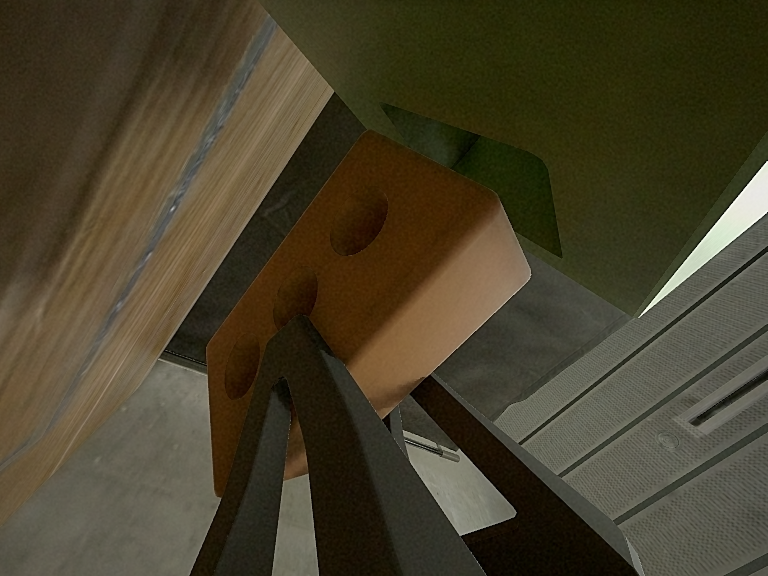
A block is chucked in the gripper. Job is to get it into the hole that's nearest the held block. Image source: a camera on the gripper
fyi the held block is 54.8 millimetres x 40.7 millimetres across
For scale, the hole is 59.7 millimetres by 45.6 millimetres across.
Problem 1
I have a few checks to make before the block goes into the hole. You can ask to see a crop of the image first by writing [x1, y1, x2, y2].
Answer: [318, 80, 768, 530]
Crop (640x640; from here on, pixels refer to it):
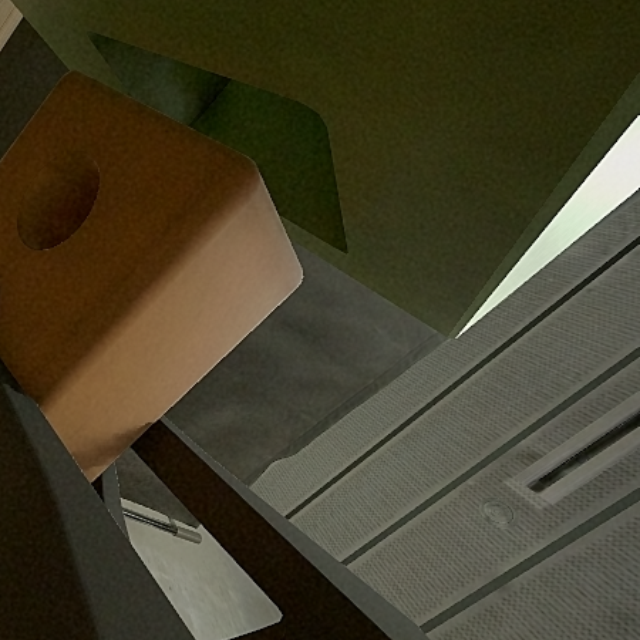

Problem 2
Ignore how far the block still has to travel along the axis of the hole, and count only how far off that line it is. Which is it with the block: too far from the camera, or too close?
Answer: Too close to the camera, 3.8 mm.

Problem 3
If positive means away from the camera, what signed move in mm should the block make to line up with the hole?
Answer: +3.8 mm

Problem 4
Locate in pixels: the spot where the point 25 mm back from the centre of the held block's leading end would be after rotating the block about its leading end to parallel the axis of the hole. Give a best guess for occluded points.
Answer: [109, 256]

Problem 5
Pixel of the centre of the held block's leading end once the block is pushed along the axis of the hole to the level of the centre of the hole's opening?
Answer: [214, 134]

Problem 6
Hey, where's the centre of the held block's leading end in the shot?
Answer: [188, 164]

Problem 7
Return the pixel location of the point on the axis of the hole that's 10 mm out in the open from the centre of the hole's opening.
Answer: [180, 178]

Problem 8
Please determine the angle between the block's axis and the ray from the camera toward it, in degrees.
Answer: 79

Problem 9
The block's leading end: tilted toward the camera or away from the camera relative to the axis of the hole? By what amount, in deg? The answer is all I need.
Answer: 0°

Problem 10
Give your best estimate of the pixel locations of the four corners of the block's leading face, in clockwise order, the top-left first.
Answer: [71, 62], [263, 156], [309, 271], [157, 168]

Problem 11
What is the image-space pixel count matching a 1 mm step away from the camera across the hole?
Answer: 1.4

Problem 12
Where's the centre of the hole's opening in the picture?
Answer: [212, 140]

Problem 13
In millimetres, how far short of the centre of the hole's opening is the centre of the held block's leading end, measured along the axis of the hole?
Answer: 7.7 mm
